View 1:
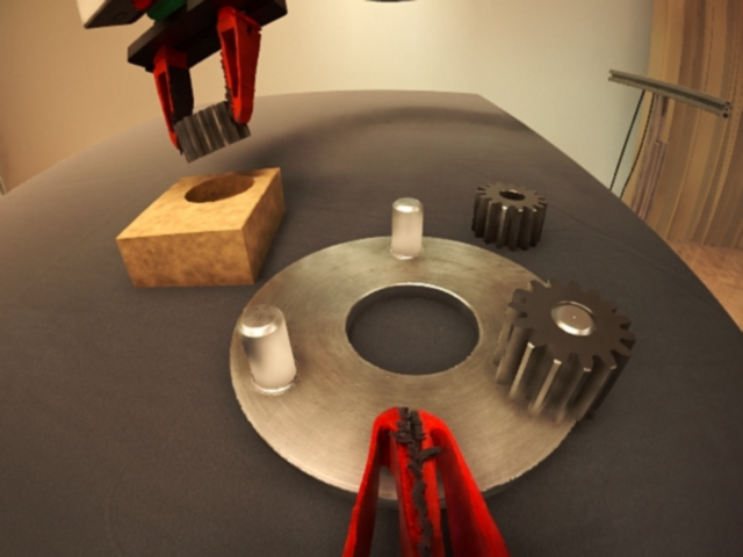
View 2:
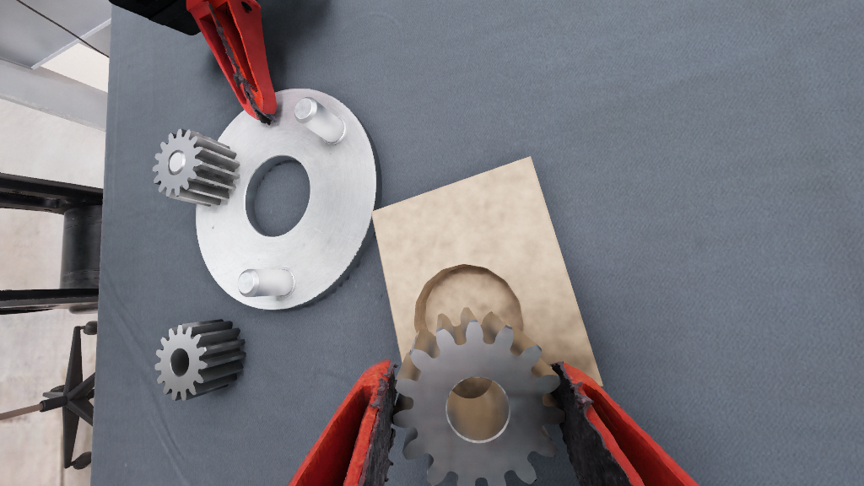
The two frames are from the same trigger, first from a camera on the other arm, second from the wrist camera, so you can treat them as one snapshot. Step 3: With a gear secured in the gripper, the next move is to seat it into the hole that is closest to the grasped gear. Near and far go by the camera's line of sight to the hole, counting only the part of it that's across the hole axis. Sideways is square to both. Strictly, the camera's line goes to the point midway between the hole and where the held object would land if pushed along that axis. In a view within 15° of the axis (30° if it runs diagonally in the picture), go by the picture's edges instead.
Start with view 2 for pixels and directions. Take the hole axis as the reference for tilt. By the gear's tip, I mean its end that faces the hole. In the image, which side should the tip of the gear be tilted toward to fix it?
Right

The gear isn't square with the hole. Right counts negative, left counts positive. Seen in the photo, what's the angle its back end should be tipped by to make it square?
17°

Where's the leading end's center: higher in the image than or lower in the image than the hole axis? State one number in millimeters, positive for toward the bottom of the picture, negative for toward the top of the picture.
14.5

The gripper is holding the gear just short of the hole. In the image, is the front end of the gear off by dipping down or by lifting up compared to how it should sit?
up
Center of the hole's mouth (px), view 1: x=219, y=188
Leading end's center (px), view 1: x=219, y=149
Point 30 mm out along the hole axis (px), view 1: x=210, y=139
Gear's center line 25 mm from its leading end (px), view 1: x=205, y=112
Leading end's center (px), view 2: x=469, y=374
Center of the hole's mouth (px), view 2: x=465, y=319
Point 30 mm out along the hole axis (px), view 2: x=443, y=331
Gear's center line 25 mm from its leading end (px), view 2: x=477, y=408
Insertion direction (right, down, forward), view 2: [0.32, 0.11, 0.94]
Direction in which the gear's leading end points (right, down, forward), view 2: [0.03, 0.08, 1.00]
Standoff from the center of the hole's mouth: 20.2 mm
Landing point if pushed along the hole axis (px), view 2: x=480, y=359
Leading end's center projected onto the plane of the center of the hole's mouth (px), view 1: x=224, y=179
